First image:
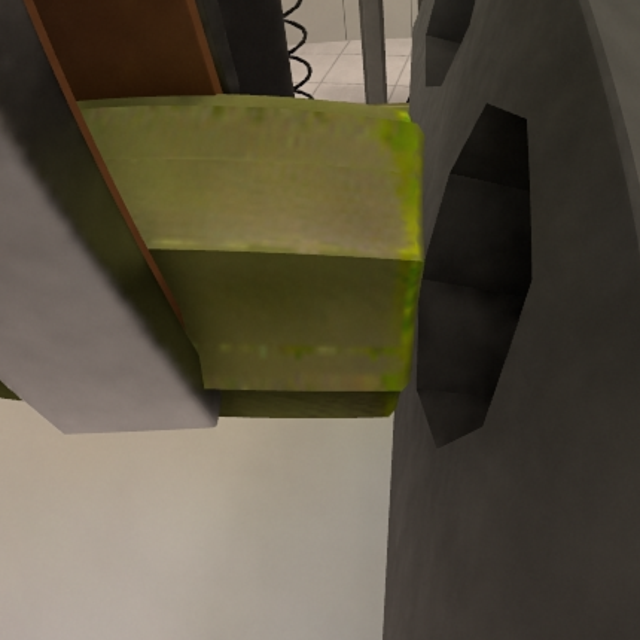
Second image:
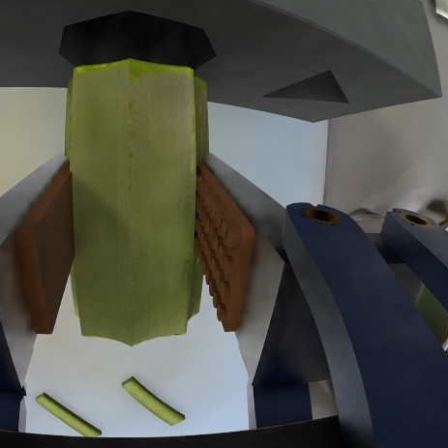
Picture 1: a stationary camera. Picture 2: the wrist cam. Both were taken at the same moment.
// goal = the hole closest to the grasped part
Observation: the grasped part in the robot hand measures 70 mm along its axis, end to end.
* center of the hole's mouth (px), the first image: (461, 271)
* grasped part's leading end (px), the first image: (404, 261)
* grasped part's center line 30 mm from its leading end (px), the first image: (173, 250)
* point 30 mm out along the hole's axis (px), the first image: (230, 235)
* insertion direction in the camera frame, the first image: [0.97, 0.13, 0.20]
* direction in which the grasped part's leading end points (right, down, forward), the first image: [0.99, 0.05, 0.10]
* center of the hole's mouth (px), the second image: (134, 52)
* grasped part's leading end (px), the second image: (133, 76)
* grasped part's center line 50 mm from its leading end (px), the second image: (133, 253)
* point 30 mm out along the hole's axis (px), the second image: (133, 154)
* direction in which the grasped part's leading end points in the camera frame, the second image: [0.01, -0.97, -0.26]
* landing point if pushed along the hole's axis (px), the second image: (134, 52)
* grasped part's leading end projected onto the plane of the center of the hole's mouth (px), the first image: (461, 271)
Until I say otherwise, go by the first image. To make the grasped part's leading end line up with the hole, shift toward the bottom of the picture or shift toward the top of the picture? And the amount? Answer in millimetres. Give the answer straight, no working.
0 mm
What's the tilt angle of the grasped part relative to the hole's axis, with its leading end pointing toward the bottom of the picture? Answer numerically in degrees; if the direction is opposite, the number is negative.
-6
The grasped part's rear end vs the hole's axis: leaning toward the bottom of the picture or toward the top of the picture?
down
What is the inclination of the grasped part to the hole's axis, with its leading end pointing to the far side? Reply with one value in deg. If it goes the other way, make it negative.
-5
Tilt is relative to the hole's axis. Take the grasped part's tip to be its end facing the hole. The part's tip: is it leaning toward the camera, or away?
toward
